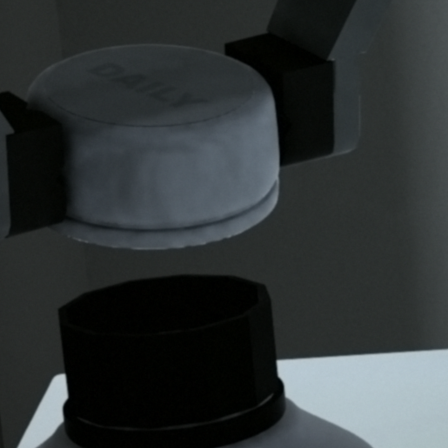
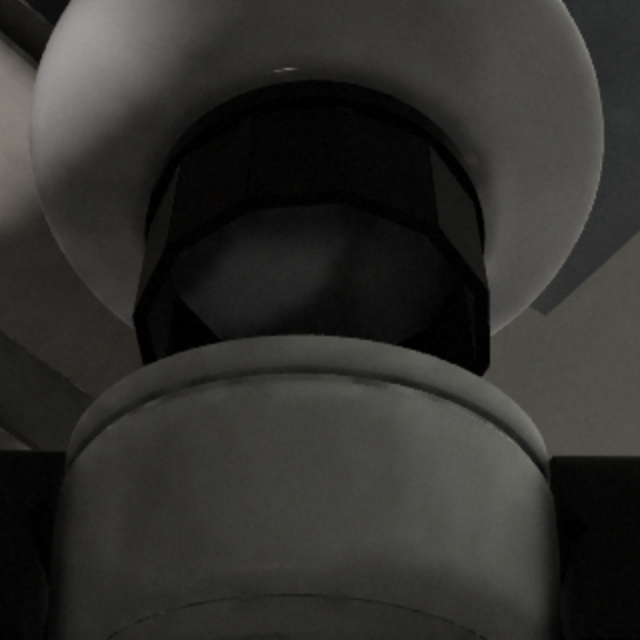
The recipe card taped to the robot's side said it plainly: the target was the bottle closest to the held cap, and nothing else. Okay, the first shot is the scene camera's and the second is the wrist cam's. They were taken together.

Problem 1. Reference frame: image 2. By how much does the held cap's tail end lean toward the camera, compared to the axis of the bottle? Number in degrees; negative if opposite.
-13

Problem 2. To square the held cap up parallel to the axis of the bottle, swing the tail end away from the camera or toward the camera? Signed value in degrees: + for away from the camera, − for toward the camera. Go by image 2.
-13

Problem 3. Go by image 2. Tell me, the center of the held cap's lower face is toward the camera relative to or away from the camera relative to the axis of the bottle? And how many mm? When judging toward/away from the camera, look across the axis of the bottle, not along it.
0 mm

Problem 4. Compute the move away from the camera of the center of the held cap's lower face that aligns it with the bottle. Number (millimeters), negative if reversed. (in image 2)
0

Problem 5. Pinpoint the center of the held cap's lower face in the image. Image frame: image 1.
(150,195)

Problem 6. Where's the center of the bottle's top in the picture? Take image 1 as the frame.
(164,304)

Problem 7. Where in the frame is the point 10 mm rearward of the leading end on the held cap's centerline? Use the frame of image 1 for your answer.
(150,136)

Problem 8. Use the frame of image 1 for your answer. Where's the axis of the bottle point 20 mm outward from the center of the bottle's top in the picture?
(151,182)

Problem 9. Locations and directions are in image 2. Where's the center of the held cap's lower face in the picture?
(307,478)

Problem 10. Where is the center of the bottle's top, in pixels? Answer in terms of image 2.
(313,341)

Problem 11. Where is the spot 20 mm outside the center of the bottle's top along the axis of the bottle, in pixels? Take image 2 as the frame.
(311,494)

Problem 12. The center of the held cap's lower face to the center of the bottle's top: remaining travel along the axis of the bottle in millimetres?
18 mm

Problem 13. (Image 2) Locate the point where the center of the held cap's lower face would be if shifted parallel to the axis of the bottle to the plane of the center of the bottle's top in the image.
(310,342)

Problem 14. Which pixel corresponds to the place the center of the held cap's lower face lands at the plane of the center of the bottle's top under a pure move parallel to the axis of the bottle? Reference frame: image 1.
(162,304)
